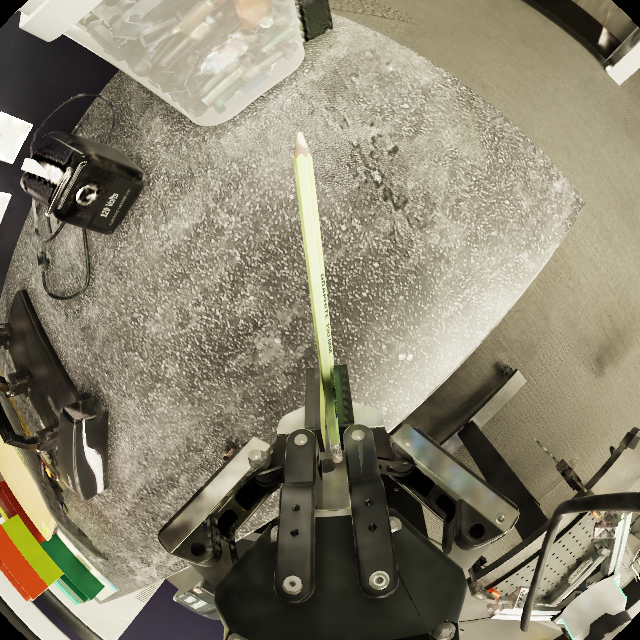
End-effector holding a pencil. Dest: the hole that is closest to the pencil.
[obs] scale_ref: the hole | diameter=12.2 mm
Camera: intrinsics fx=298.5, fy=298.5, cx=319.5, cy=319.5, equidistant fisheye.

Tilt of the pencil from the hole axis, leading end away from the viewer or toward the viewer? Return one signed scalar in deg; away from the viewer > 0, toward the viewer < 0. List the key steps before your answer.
Leading end at (337, 459)
50 mm back along its center line: (331, 405)
If it were straight, that would be at (325, 406)
The difference has a component of 0.0 px toward the viewer
At about 1.19 px/mm, that's 0.0 / 1.19 = 0.0 mm
Its tail end leans asin(0.0 / 50) = 0° that way
So: 0
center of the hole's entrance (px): (327, 465)
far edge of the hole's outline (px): (325, 458)
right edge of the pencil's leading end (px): (342, 458)
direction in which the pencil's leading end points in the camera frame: [0.10, 0.90, 0.43]
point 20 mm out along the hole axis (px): (322, 447)
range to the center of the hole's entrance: 20.7 cm
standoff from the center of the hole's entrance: 3.1 mm
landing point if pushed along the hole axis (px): (337, 461)
